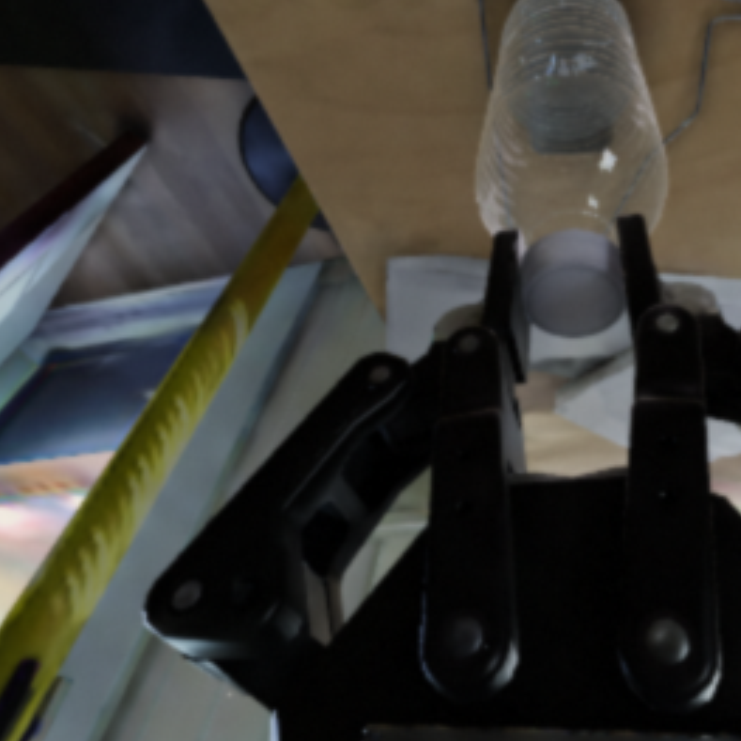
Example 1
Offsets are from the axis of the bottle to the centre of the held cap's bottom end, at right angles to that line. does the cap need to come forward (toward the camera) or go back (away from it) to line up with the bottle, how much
back, 1.5 mm
